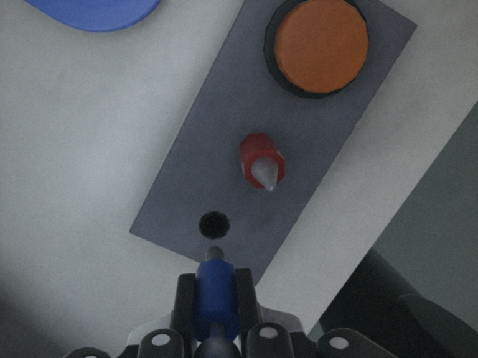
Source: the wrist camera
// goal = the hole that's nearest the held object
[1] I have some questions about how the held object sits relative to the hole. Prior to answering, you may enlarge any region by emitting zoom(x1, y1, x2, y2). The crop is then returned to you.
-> zoom(150, 180, 270, 300)
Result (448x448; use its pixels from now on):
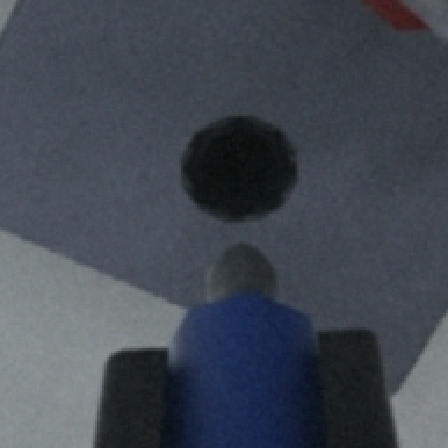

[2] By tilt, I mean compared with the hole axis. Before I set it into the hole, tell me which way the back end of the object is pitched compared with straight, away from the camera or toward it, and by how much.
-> Away from the camera by 5°

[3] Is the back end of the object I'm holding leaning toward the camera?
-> No.
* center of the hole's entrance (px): [239, 169]
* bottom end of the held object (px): [241, 260]
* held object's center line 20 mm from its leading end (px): [244, 369]
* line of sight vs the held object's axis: 34 degrees
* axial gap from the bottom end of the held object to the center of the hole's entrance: 24 mm
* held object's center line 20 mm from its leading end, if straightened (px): [244, 354]
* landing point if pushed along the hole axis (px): [239, 170]
